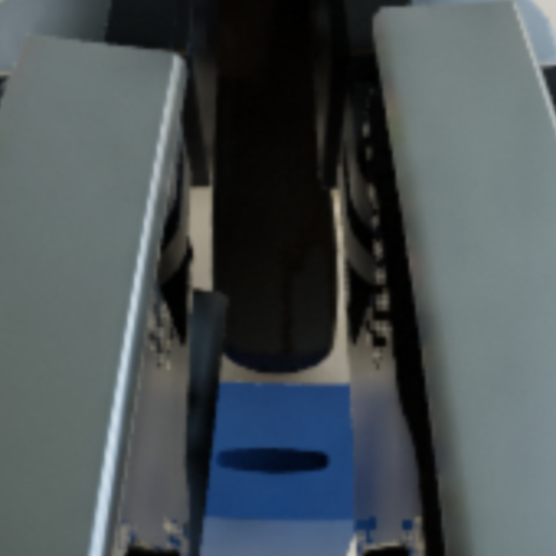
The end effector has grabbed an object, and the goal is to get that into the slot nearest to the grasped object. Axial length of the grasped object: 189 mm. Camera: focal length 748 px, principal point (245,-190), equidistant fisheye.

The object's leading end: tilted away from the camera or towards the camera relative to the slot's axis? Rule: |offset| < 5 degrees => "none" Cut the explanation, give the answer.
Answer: none
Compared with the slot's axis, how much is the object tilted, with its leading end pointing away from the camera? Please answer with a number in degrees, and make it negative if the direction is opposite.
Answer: +1
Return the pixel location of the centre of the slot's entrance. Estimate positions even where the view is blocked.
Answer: (272,460)
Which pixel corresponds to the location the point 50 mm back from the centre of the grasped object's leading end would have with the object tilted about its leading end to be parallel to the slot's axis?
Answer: (280,184)
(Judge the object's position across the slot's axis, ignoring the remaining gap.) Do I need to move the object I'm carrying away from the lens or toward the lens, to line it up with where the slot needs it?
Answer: I need to move it toward the lens.
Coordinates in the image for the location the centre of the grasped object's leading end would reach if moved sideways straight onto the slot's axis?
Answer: (274,401)
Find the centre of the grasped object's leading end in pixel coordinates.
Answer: (276,370)
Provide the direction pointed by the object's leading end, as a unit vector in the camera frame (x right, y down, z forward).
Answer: [0.03, 0.96, 0.29]
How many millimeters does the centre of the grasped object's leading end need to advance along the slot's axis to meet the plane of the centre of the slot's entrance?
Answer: 27.1 mm
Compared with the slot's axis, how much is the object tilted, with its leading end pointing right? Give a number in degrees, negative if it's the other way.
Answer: +1
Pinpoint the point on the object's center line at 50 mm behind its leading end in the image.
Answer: (275,187)
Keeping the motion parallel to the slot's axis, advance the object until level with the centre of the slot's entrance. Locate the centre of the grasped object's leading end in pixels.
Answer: (274,432)
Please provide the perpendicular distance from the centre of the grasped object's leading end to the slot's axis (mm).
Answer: 7.0 mm
